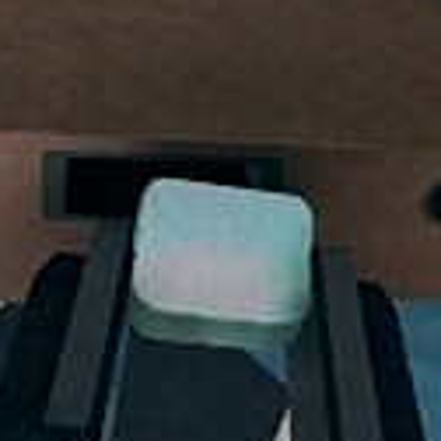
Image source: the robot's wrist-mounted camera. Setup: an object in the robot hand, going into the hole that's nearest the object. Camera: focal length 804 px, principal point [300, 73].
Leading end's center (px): [225, 203]
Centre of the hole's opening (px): [163, 189]
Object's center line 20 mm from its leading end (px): [215, 319]
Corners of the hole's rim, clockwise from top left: [65, 157], [264, 164], [250, 218], [63, 214]
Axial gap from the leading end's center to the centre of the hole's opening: 3.5 mm
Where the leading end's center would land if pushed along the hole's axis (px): [224, 186]
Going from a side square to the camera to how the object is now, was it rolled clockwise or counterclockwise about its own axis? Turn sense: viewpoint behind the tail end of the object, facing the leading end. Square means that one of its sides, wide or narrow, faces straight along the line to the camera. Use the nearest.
Clockwise
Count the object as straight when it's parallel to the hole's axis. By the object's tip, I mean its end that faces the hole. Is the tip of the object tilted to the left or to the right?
The tip is tilted to the right.
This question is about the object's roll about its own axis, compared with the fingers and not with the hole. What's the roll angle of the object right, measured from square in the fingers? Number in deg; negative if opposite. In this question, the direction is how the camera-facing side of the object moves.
2
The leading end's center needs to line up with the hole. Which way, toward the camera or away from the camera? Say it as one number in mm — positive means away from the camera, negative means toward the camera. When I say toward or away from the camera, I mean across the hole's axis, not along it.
-0.5
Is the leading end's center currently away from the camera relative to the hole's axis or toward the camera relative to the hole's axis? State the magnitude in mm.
Away, 0.5 mm
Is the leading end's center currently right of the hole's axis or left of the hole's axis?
Right
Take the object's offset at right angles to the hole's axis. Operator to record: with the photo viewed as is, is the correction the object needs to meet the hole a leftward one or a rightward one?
Leftward
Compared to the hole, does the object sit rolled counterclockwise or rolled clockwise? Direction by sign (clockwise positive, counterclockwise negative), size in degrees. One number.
1
